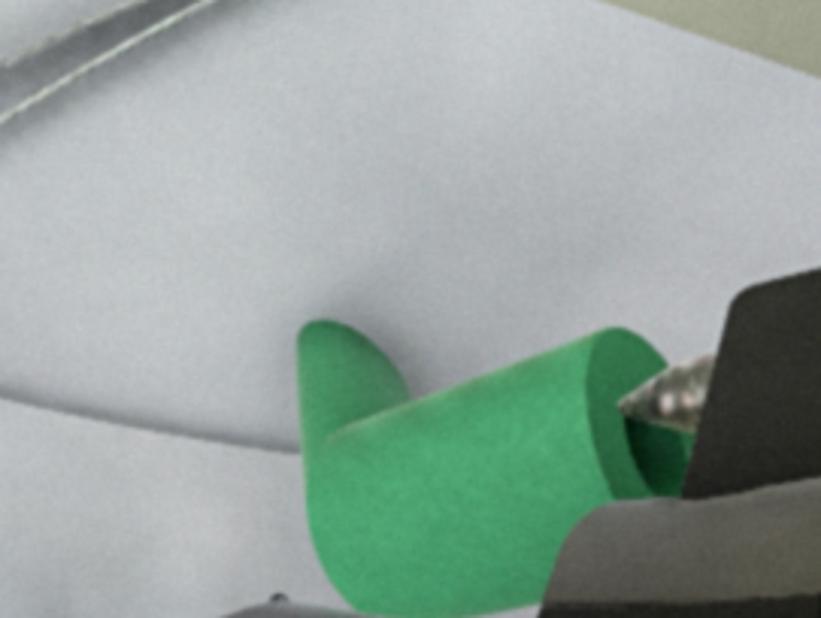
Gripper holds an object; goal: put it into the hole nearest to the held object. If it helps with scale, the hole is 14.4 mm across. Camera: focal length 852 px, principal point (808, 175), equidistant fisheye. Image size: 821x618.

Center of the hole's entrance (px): (657, 445)
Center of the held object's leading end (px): (620, 408)
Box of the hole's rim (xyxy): [624, 387, 688, 504]
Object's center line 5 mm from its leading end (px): (660, 401)
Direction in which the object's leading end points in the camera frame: [-0.92, 0.26, 0.31]
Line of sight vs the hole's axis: 65°
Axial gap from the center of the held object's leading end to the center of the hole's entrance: 2.7 mm
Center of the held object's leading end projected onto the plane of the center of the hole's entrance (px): (599, 415)
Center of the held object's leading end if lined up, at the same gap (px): (677, 438)
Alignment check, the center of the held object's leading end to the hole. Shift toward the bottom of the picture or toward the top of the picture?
Down
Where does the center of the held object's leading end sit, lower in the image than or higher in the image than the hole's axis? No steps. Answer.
Higher
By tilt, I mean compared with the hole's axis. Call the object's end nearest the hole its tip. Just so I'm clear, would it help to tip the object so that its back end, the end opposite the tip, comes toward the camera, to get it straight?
No
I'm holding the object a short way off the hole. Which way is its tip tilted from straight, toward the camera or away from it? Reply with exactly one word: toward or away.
away
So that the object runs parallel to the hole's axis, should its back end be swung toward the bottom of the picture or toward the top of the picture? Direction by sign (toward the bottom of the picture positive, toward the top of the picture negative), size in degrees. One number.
-8
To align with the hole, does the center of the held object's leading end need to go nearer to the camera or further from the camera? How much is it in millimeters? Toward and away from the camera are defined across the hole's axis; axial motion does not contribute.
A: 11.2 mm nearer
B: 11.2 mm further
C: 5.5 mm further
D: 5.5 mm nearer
B
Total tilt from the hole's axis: 11°
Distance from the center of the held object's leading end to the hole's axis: 12.3 mm
